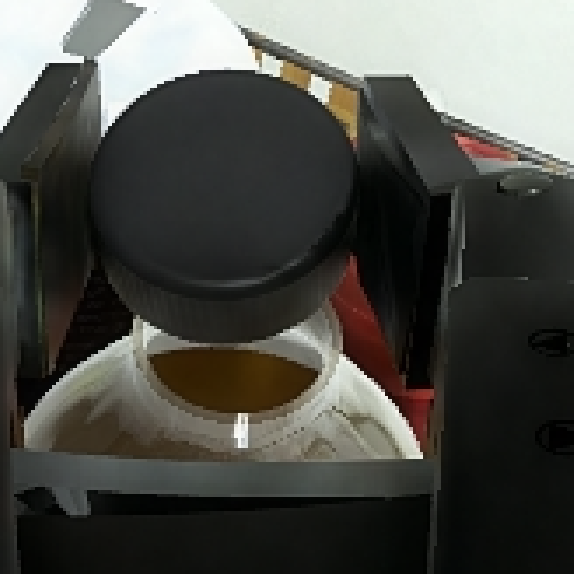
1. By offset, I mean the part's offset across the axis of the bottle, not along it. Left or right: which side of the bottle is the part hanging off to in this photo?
left

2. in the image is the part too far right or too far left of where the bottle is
too far left

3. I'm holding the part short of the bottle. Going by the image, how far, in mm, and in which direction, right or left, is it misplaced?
2.7 mm, left

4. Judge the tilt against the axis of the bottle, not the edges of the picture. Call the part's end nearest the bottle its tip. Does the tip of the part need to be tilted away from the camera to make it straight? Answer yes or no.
no

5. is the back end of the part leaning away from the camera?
no

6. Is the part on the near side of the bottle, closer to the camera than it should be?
No

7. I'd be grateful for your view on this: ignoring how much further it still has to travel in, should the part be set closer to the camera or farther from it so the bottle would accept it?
closer

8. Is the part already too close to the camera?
No

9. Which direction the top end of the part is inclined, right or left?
It is inclined to the left.

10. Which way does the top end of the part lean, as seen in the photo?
Left
